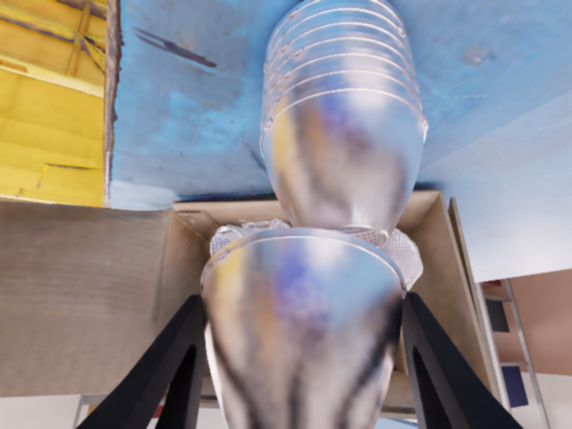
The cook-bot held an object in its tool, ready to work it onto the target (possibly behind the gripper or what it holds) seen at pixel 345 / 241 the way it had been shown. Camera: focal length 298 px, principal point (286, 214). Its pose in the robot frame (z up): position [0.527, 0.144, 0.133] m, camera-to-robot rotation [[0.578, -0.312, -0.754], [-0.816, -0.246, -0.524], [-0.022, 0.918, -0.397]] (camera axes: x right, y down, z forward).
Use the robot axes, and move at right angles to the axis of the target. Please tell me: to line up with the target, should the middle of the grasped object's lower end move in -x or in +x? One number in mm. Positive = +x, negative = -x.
10.3
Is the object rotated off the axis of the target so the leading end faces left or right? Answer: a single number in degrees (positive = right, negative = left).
-1
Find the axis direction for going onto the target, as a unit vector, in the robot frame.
[0.00, 0.00, -1.00]
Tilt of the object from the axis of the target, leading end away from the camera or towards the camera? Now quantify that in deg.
Away, 23°
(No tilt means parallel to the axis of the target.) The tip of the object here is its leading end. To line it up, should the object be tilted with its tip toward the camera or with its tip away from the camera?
Tilt it 23° with its tip toward the camera.
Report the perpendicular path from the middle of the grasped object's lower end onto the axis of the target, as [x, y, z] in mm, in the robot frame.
[10.3, -13.8, 0.0]
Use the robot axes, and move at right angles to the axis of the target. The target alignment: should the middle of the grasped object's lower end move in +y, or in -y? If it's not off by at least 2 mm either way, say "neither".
-y
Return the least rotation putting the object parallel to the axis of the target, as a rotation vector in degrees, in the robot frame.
[15, -18, 0]
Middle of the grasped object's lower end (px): (300, 295)
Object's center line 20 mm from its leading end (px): (299, 352)
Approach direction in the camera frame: [0.02, -0.92, 0.40]
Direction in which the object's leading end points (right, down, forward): [0.05, -0.69, 0.72]
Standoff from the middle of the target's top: 20.8 mm
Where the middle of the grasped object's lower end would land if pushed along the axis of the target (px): (300, 240)
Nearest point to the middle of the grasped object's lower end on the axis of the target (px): (348, 296)
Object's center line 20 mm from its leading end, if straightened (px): (300, 356)
